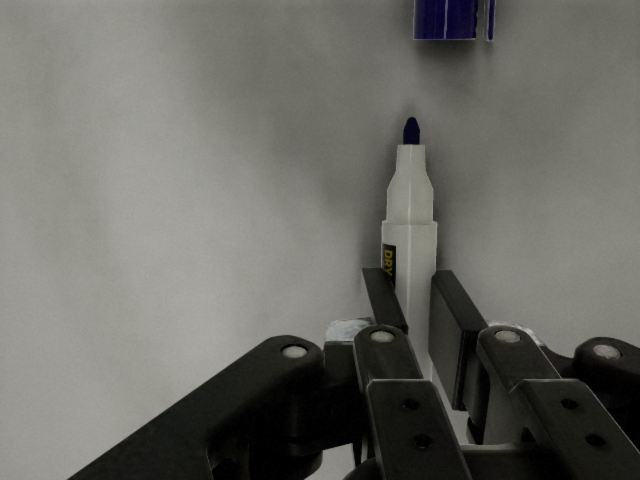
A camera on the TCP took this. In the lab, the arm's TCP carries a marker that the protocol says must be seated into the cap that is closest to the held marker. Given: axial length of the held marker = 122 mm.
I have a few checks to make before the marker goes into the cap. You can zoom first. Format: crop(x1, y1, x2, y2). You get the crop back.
crop(300, 20, 570, 290)
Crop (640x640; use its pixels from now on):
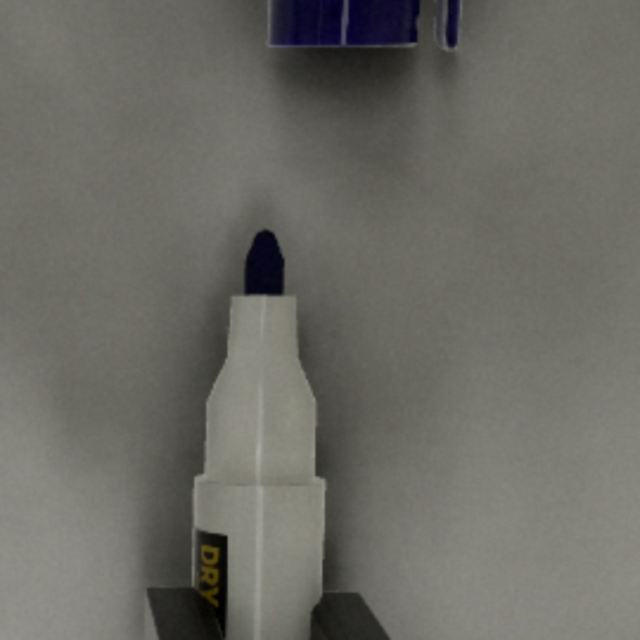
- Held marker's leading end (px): (265, 228)
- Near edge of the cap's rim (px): (342, 46)
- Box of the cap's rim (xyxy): [278, 45, 405, 47]
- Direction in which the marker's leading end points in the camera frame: [0.00, -0.99, -0.15]
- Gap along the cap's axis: 19 mm
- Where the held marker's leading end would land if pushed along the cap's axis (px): (271, 47)

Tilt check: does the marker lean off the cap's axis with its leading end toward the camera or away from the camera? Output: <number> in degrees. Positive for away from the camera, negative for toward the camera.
10

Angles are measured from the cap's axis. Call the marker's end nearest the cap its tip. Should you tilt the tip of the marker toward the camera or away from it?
toward
